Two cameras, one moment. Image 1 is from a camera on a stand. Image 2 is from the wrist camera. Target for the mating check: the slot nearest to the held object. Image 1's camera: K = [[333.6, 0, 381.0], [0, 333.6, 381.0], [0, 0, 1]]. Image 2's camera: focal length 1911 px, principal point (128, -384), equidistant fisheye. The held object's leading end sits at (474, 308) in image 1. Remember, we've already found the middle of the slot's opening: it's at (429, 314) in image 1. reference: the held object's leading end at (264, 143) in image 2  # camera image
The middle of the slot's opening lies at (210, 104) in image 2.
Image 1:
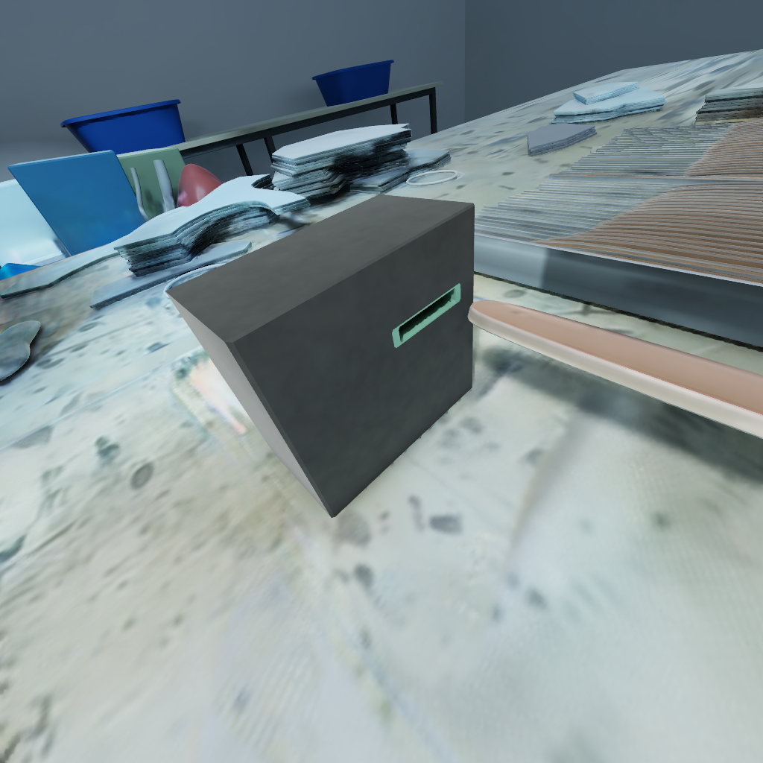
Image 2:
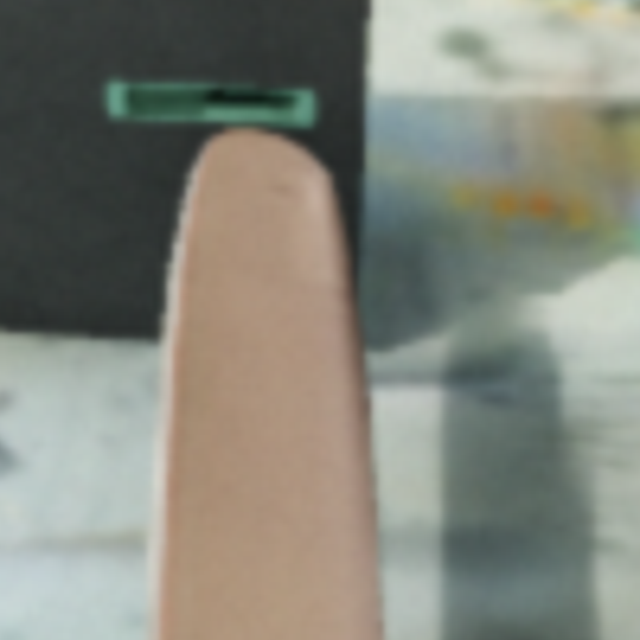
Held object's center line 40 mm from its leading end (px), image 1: (683, 376)
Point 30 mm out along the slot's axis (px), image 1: (552, 359)
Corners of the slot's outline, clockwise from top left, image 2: (123, 85), (298, 93), (297, 122), (124, 114)
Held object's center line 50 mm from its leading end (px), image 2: (268, 480)
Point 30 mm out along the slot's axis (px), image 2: (182, 265)
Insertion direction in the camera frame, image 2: [0.13, -0.35, 0.93]
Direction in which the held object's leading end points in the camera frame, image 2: [0.05, -0.42, 0.91]
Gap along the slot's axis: 8.1 mm
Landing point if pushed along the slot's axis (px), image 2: (269, 103)
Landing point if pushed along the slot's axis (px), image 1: (447, 299)

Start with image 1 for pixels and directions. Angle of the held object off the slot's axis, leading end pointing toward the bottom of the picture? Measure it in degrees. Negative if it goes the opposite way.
0

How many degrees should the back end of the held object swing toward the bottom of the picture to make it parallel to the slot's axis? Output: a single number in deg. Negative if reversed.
0

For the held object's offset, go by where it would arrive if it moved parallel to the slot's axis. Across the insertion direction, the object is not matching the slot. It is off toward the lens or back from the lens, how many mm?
Back from the lens, 5.1 mm.

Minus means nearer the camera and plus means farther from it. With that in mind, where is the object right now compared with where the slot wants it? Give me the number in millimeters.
+5.1 mm

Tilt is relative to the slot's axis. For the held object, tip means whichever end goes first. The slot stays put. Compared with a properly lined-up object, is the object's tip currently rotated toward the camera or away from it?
The tip is rotated 7° toward the camera.

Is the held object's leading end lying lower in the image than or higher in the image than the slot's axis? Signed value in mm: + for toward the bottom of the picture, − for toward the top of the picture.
-4.7

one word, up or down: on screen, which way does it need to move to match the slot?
down

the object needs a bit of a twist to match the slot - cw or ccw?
ccw

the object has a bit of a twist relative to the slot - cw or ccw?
cw

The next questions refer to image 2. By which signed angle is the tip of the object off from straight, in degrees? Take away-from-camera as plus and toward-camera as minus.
-4°

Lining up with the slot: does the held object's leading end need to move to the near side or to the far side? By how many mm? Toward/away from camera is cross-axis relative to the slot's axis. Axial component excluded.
Far side, 1.3 mm
